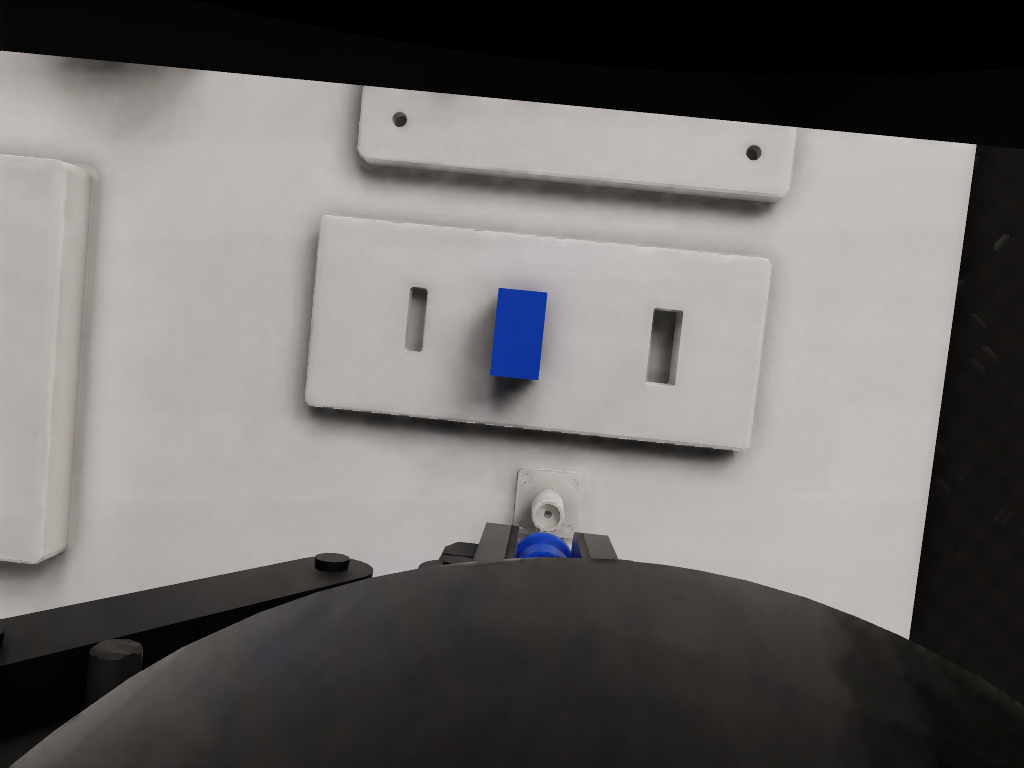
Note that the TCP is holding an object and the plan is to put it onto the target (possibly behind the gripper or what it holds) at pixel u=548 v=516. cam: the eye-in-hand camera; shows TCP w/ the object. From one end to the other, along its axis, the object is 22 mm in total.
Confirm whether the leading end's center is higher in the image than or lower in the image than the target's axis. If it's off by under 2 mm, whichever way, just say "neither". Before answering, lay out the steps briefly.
Leading end at (541, 563), target at (548, 516)
Gap along the axis ≈ 32.7 mm
Pushed straight on, it lands at (542, 527)
Its miss has a component of 11.1 px toward the bottom of the picture
Scale that way ≈ 3.93 px/mm
Offset = 11.1 / 3.93 = 2.8 mm
Answer: lower
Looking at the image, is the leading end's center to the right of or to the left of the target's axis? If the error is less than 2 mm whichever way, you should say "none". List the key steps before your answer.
Leading end at (541, 563), target at (548, 516)
Gap along the axis ≈ 32.7 mm
Pushed straight on, it lands at (542, 527)
Its miss has a component of 5.9 px to the left
Scale that way ≈ 3.98 px/mm
Offset = 5.9 / 3.98 = 1.5 mm
Answer: none
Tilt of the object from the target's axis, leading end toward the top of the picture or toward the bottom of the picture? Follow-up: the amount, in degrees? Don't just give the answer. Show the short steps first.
Leading end at (541, 563)
10 mm back along its center line: (541, 576)
If it were straight, that would be at (541, 577)
The difference has a component of 0.4 px toward the top of the picture
At about 4.9 px/mm, that's 0.4 / 4.9 = 0.1 mm
Its back end leans asin(0.1 / 10) = 1° that way, so its leading end points toward the bottom of the picture
Answer: down, 1°
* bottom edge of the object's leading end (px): (541, 595)
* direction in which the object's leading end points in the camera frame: [0.03, -0.06, 1.00]
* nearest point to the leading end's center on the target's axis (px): (548, 550)
